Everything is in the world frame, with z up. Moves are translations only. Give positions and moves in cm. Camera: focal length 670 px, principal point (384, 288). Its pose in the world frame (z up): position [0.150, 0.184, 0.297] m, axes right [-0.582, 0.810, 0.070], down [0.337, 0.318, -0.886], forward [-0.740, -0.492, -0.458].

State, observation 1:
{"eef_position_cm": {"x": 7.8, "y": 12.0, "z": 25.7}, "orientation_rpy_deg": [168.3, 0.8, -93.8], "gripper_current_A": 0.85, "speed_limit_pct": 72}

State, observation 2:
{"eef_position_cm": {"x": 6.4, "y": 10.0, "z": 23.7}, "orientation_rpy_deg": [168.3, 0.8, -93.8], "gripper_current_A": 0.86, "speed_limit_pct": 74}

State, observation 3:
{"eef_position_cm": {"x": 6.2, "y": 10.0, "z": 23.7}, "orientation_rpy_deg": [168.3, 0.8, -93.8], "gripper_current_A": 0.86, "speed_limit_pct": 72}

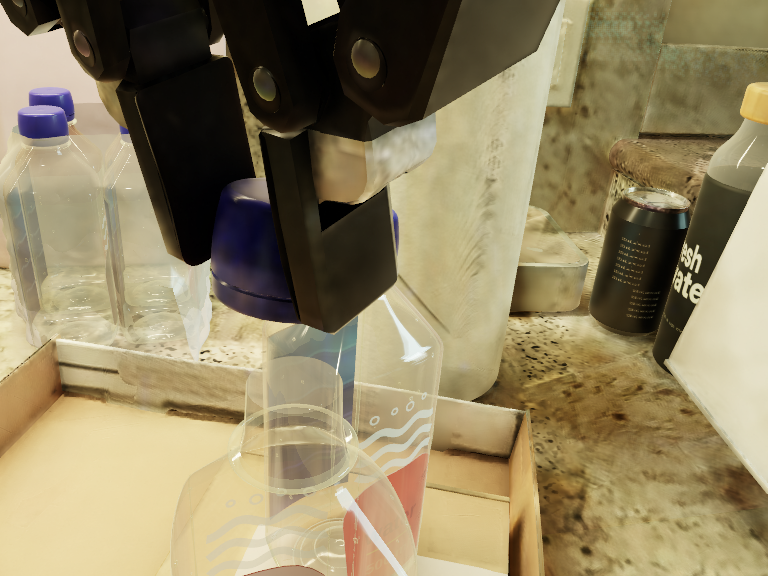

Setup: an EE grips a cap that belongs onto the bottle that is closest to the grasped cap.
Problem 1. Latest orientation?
[168.3, 0.8, -93.8]
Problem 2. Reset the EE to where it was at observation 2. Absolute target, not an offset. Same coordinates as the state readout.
{"x": 6.4, "y": 10.0, "z": 23.7}
